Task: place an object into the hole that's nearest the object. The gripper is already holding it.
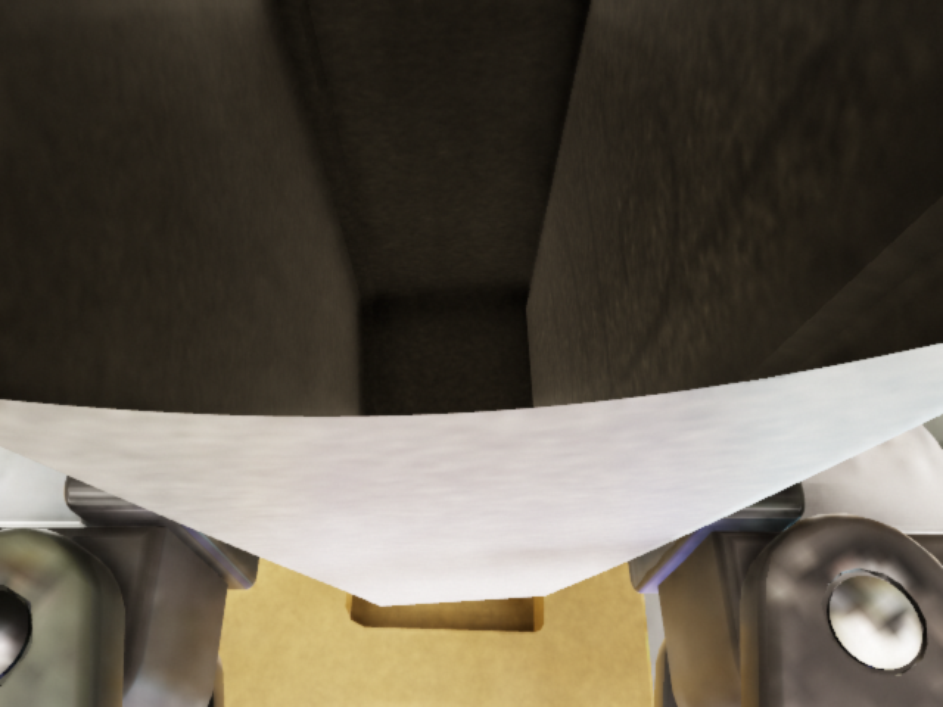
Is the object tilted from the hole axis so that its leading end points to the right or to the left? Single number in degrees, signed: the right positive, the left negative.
2
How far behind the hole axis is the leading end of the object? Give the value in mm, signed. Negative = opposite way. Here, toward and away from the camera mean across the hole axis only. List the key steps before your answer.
Leading end at [453, 438], hole at [450, 469]
Gap along the axis ≈ 15.0 mm
Pushed straight in, it lands at [448, 471]
Its miss has a component of 2.4 px toward the viewer
Scale that way ≈ 5.22 px/mm
Offset = 2.4 / 5.22 = 0.5 mm
Final answer: -0.5
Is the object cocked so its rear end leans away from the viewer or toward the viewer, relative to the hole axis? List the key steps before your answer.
If it were straight, the object would be seen about 24° from end-on
It's seen about 14° from end-on
Its rear end leans 24 - 14 = 10° toward the viewer, so its leading end points away from the viewer
Final answer: Toward
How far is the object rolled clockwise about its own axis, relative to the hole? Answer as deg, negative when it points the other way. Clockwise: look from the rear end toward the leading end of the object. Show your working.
Across its leading end, its midline runs from [363, 443] to [541, 433]
Matched to the hole, that would run from [364, 436] to [541, 440]
So it's rolled about 5° anticlockwise
Final answer: -5
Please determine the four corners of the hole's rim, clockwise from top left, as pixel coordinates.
[369, 334], [539, 343], [549, 632], [340, 626]
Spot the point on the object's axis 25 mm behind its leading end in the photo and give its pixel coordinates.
[450, 391]
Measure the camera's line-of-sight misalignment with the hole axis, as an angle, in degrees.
21
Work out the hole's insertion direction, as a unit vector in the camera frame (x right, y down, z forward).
[-0.07, 0.50, 0.86]
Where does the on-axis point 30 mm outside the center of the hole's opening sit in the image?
[460, 394]
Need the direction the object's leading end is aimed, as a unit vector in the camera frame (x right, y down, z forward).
[-0.01, 0.36, 0.93]
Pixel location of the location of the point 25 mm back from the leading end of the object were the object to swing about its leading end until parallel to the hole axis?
[462, 363]
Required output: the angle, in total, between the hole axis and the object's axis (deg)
10
